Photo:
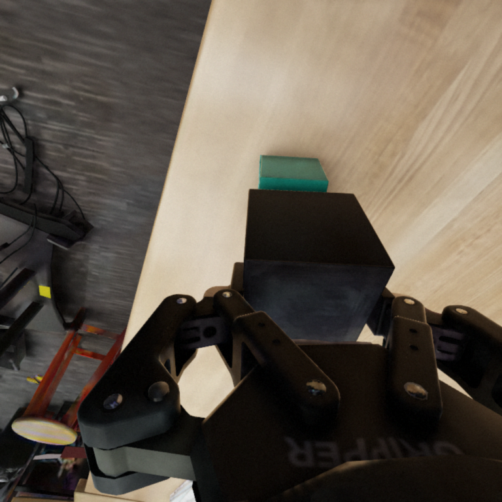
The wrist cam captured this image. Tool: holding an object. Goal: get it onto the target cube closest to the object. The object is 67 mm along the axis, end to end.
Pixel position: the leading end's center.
(293,233)

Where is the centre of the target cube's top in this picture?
(290,210)

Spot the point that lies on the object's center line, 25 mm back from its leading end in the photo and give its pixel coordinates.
(297,257)

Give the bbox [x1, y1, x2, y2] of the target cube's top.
[256, 176, 329, 240]

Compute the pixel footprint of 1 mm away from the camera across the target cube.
1.3

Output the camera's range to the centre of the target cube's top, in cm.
18.8 cm

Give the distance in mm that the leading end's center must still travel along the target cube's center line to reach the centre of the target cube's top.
6 mm

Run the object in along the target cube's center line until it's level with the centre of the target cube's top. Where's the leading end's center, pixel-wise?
(293,229)

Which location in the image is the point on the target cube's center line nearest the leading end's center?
(290,214)

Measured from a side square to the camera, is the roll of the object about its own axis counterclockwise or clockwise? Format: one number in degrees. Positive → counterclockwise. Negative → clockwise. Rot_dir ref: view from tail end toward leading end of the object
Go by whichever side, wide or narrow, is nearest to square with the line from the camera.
-15

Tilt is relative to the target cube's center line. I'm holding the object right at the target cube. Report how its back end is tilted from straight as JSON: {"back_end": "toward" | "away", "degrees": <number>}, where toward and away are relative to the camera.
{"back_end": "away", "degrees": 4}

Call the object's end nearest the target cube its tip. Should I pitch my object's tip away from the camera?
Yes.

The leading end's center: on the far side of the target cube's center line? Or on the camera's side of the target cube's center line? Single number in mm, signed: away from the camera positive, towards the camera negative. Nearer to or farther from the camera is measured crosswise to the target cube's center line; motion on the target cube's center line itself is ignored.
+15
